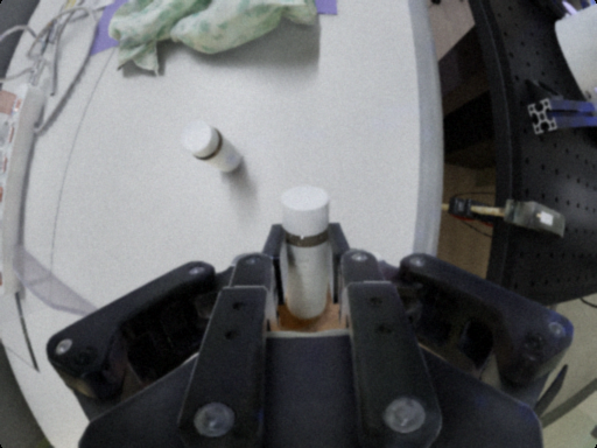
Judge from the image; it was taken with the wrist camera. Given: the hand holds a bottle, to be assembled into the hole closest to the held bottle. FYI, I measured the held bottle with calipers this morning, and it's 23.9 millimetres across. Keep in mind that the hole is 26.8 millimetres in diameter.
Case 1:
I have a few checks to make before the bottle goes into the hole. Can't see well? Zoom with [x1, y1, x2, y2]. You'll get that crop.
[180, 150, 390, 360]
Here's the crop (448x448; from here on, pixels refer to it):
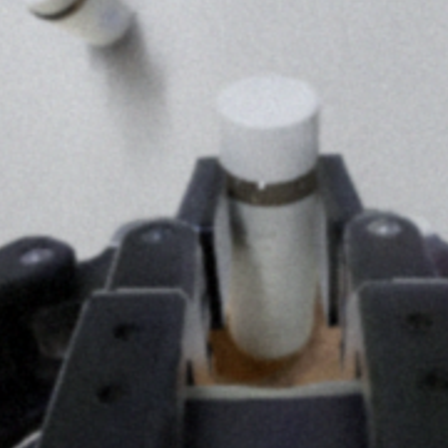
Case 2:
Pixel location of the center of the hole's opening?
[245, 344]
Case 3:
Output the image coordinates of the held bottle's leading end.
[271, 330]
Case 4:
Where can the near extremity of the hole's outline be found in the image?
[243, 381]
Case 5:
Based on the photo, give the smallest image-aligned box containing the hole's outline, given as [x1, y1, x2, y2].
[199, 311, 291, 380]
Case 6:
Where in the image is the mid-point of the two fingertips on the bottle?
[269, 196]
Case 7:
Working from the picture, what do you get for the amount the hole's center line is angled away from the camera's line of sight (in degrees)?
40
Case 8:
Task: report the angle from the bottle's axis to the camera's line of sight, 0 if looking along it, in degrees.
36
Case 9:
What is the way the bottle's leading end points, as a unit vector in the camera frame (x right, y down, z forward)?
[0.03, 0.81, 0.59]
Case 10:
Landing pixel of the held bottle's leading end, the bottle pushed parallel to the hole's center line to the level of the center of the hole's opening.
[270, 335]
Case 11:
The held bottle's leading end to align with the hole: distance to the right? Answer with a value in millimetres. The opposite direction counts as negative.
-7.5
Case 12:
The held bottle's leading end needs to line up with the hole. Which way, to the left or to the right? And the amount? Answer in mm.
7.5 mm left
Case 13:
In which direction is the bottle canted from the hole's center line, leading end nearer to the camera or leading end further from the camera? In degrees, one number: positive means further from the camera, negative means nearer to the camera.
5
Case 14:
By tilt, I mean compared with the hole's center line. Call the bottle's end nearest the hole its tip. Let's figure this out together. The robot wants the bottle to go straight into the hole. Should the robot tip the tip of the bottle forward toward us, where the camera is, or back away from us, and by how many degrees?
Forward toward us, 5 degrees.
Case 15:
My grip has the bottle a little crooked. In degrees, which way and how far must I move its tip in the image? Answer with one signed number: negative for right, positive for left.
2°
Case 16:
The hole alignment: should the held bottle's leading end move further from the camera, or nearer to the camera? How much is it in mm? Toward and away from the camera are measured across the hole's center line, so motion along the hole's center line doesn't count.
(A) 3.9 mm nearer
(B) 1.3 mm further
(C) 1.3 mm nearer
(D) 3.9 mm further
A
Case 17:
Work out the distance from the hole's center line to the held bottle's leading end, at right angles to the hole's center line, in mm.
8.4
